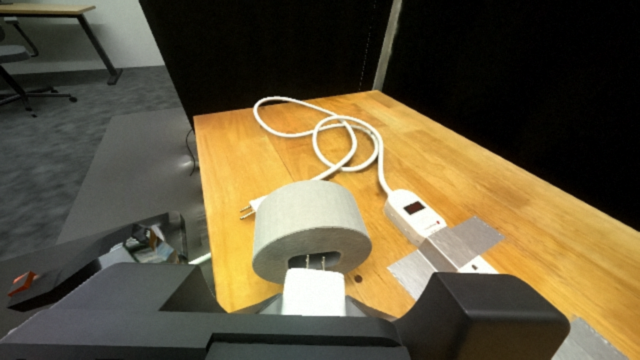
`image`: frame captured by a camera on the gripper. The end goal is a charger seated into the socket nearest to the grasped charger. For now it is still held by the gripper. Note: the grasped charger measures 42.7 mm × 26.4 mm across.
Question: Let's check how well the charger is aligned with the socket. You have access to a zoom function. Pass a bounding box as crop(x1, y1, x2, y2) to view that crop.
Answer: crop(250, 210, 380, 340)
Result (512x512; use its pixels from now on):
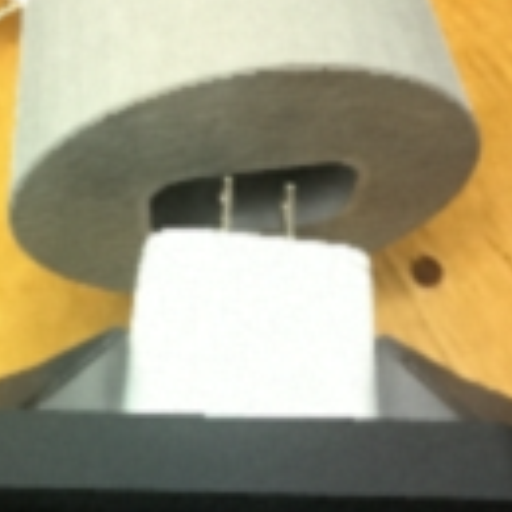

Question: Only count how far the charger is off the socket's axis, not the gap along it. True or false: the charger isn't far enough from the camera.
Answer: True

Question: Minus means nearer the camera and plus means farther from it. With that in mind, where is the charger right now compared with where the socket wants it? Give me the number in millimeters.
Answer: -12.1 mm

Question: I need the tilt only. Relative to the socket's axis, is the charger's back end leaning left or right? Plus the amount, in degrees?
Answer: 11° left

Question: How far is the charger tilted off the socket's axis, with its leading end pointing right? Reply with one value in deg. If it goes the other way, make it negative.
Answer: 11

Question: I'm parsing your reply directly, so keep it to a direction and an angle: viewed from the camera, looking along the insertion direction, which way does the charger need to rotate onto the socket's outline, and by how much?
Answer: counterclockwise 8°

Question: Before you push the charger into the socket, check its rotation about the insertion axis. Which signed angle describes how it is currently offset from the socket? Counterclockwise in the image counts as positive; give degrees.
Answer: -8°

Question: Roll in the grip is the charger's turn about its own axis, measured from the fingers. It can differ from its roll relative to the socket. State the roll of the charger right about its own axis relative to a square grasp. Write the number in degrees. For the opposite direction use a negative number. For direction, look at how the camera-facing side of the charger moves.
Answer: 11
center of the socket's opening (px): (254, 202)
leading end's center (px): (257, 181)
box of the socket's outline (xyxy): [149, 163, 356, 238]
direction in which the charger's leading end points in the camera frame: [0.02, -0.70, 0.72]
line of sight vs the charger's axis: 65°
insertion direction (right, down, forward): [-0.17, -0.68, 0.72]
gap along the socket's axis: 1.3 mm
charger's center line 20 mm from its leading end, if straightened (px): (273, 283)
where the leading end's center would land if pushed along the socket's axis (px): (256, 175)
